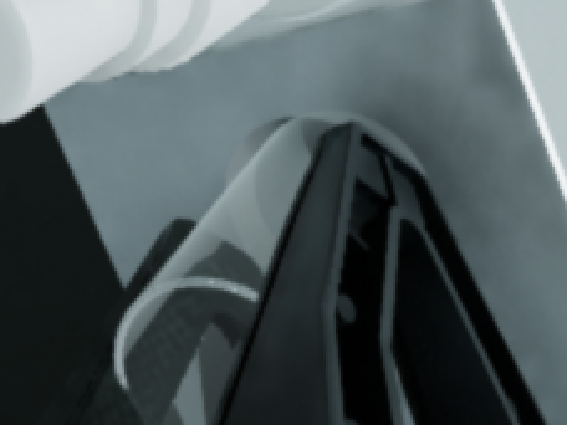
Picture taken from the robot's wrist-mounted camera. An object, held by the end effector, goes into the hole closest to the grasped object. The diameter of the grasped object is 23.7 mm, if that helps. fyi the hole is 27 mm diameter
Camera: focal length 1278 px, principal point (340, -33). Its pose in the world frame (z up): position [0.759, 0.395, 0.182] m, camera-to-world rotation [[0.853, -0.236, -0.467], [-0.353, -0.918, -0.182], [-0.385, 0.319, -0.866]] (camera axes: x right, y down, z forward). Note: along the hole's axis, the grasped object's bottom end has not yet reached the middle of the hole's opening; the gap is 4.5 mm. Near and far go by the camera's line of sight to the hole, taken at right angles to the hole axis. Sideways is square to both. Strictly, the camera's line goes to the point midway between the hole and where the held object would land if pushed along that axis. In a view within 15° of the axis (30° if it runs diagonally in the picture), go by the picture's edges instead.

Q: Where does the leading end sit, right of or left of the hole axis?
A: Right

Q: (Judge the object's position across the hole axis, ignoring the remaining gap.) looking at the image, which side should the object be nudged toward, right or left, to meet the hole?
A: left

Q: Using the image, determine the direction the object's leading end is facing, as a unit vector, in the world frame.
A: [-0.10, 0.00, -1.00]

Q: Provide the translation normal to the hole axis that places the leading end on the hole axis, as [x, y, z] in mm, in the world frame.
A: [-7.3, -3.0, 0.0]

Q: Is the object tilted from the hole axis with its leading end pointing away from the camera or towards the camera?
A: Away

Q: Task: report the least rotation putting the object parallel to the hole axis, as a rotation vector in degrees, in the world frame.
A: [0, -6, 0]

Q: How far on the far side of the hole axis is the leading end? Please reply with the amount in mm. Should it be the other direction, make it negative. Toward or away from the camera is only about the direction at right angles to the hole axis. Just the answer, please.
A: -7.7

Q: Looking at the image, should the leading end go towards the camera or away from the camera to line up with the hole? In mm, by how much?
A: 7.7 mm away

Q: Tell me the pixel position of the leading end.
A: (341, 197)

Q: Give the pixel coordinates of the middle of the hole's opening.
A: (316, 209)

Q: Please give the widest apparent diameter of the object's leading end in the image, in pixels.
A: 188

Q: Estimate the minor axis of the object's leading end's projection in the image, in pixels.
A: 158

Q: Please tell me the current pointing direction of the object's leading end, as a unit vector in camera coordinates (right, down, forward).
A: [0.30, -0.29, 0.91]

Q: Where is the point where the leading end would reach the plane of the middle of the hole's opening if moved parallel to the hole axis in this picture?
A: (354, 181)

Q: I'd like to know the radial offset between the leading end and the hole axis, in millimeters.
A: 7.9

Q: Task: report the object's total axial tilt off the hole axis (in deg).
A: 6
